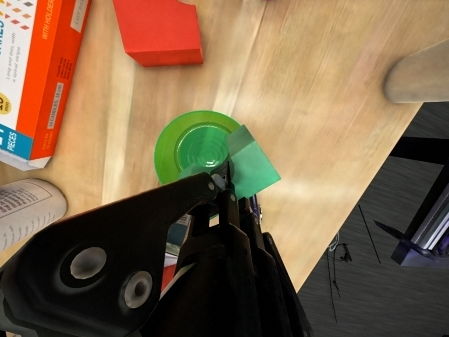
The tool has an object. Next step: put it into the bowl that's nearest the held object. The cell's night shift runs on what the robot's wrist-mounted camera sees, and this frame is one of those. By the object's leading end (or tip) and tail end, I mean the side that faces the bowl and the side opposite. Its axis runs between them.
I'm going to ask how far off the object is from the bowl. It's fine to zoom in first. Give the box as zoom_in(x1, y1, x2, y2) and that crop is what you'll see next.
zoom_in(100, 10, 340, 250)
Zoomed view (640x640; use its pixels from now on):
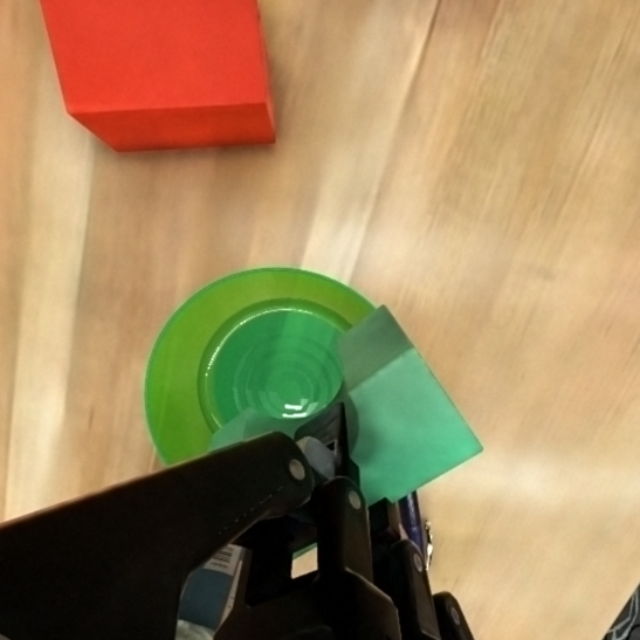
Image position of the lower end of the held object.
(325, 410)
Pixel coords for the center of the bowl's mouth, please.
(283, 412)
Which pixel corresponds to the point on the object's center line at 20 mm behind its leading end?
(329, 443)
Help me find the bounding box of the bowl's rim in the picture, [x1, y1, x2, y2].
[147, 270, 412, 527]
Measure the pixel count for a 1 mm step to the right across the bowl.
2.3
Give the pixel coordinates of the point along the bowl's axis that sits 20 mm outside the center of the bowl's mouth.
(278, 426)
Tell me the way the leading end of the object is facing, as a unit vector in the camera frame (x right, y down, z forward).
[-0.07, -0.54, 0.84]
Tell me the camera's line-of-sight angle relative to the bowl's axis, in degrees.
16°
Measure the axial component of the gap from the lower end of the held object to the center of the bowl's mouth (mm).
31.9 mm
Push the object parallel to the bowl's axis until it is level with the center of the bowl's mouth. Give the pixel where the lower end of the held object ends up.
(323, 391)
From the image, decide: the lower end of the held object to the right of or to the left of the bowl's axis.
right
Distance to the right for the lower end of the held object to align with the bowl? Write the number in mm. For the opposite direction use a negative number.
-18.1
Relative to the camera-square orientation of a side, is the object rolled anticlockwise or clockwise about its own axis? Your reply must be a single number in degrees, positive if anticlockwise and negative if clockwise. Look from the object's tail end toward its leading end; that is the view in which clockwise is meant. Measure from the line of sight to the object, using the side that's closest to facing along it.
33
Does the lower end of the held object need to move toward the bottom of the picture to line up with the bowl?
yes
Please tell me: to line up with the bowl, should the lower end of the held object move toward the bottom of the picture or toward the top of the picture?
down
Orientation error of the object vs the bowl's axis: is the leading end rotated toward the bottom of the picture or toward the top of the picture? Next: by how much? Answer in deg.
up, 15°
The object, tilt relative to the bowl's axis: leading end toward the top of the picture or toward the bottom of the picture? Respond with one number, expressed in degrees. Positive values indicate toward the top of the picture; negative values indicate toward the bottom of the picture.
15
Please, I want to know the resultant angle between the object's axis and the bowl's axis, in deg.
16°
